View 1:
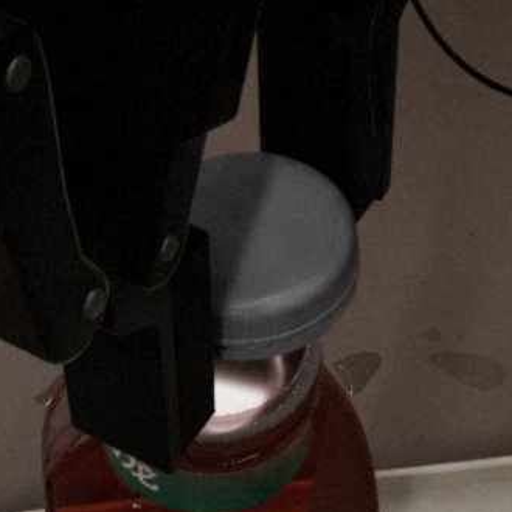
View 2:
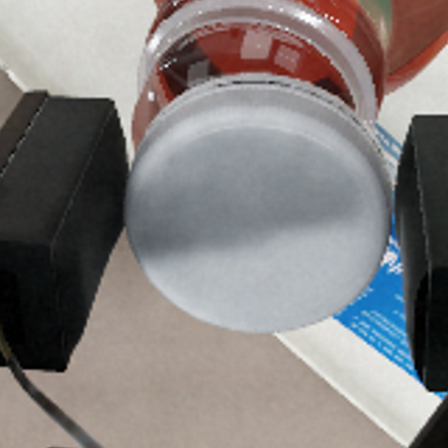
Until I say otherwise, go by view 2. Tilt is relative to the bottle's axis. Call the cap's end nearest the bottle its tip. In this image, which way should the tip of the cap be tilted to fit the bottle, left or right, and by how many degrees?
Right, 3 degrees
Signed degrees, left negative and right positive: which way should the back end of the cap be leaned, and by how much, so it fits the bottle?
-3°
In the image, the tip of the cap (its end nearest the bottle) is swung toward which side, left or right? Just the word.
left
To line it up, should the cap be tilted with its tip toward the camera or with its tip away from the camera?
Tilt it 11° with its tip toward the camera.
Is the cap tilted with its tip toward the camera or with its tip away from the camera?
It's tilted 11° with its tip away from the camera.
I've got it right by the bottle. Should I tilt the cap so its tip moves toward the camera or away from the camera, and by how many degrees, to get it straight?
Tip toward the camera, 11°
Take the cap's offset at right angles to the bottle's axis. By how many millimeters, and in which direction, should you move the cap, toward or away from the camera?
2 mm toward the camera
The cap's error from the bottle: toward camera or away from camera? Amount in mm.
Away from camera, 2 mm.
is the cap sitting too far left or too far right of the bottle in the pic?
too far right
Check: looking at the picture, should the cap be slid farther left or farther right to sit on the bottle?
Farther left
